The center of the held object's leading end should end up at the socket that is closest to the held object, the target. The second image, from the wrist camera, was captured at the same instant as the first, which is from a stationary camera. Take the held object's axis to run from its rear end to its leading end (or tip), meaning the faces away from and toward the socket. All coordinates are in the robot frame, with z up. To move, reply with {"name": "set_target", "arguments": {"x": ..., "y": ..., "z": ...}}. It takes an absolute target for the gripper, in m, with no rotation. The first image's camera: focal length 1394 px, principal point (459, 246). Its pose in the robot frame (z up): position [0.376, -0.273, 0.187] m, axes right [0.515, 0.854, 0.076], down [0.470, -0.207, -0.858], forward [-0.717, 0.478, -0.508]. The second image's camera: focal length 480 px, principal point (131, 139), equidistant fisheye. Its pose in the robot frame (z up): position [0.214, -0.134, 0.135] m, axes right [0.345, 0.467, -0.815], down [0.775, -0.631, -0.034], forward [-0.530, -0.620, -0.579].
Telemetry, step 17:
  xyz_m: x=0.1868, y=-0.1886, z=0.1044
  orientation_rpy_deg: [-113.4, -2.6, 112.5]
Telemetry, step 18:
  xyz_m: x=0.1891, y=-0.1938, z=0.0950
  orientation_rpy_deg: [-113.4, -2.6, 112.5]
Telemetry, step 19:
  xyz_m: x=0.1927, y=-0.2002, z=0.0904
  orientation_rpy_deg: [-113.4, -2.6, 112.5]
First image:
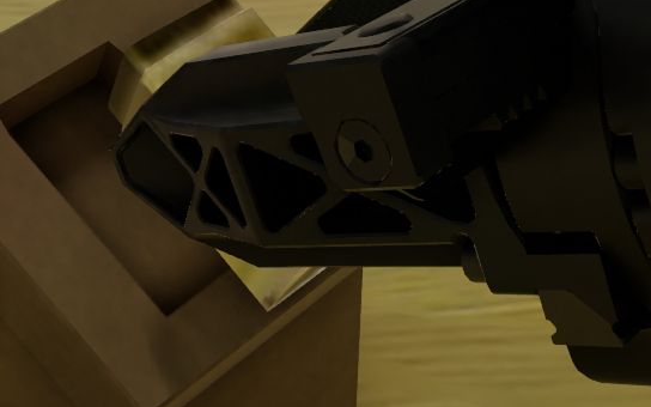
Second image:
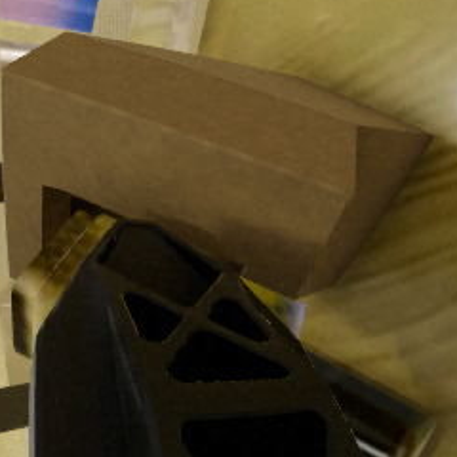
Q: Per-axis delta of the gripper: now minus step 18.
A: x=0.0036, y=-0.0064, z=-0.0046
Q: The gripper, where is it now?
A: x=0.1927, y=-0.2002, z=0.0904
